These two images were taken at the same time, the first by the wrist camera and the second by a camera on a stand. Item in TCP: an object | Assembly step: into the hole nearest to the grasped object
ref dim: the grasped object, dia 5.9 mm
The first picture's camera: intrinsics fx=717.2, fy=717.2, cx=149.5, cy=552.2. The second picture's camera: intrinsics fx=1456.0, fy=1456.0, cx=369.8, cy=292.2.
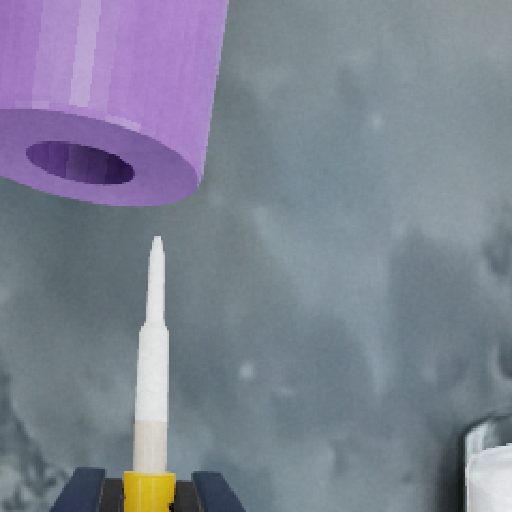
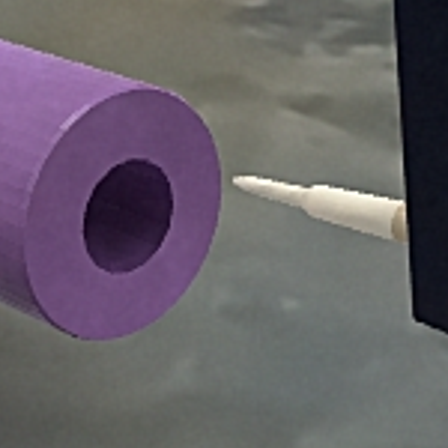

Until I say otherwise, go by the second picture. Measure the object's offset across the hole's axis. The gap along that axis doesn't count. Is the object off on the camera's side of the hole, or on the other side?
the other side
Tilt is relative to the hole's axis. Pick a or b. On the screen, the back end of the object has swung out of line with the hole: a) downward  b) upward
b
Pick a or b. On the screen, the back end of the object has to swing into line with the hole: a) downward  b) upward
a
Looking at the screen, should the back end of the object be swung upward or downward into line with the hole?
downward
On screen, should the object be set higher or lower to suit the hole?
lower
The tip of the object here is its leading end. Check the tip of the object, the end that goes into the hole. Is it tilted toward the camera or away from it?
Toward the camera
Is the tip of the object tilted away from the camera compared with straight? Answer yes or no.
no
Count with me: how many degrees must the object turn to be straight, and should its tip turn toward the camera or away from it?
5.2 degrees, away from the camera.
